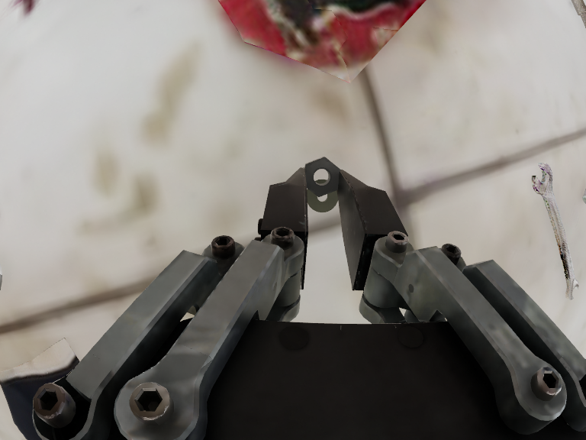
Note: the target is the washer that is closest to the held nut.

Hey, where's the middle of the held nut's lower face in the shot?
(320, 175)
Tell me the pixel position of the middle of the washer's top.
(322, 196)
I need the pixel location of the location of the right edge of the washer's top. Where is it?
(338, 196)
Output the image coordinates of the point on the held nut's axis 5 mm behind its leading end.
(321, 176)
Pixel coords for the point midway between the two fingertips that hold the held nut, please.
(320, 173)
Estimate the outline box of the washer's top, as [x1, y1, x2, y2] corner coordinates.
[306, 179, 338, 212]
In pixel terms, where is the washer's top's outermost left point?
(306, 196)
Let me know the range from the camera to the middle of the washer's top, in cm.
14.3 cm
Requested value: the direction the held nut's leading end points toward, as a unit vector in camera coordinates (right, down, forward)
[0.01, -0.22, 0.97]
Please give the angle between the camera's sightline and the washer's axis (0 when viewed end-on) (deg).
13°
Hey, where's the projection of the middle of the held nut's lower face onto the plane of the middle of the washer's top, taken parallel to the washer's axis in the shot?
(316, 176)
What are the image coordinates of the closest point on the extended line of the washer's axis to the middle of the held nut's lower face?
(327, 197)
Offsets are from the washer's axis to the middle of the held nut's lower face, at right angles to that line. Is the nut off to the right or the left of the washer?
It's off to the left.
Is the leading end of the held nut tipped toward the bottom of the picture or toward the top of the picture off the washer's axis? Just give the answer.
up
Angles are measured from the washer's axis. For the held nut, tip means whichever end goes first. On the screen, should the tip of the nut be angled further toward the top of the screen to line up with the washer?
No
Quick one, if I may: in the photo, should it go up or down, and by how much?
Down, 9.5 mm
